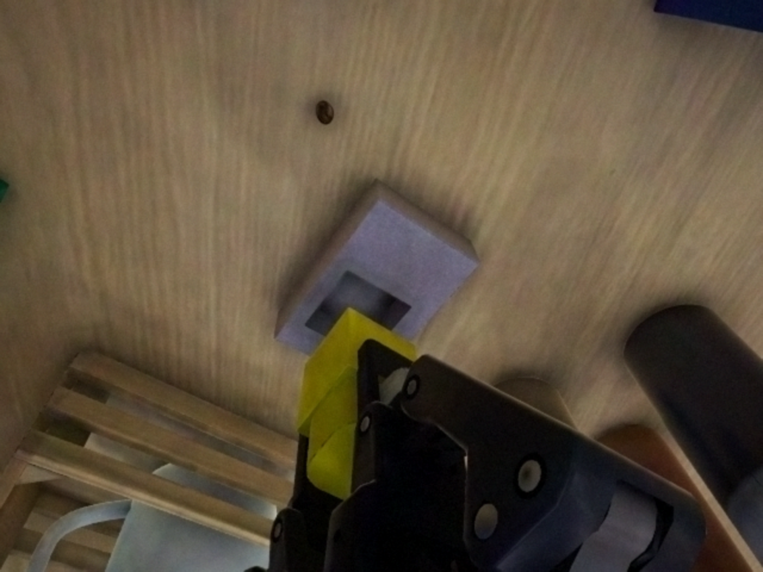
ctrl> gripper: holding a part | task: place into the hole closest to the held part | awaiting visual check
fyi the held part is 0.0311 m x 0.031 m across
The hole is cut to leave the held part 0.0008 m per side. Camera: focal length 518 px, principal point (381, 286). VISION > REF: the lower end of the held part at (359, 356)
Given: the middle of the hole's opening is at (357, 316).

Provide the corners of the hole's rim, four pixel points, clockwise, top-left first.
(346, 269), (412, 306), (367, 357), (303, 325)

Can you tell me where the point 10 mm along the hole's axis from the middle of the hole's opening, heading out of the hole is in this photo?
(358, 330)

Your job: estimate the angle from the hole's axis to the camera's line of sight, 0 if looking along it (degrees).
36 degrees

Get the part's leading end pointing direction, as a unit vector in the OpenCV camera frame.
[-0.06, -0.43, 0.90]

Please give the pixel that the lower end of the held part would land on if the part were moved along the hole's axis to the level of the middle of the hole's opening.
(358, 322)

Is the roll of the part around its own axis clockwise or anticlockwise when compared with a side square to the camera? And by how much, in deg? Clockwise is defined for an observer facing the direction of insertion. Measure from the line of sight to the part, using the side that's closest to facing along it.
clockwise, 36 degrees

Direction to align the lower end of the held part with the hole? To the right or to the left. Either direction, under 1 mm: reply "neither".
neither

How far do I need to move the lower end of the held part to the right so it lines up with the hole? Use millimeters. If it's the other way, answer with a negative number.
-0.1

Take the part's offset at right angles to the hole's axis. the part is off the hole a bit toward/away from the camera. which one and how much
away, 3.4 mm

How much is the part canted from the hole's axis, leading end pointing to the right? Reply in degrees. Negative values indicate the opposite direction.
0

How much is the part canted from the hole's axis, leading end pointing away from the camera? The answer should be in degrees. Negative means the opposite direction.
7

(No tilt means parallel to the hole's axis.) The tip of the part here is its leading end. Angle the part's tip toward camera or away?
toward
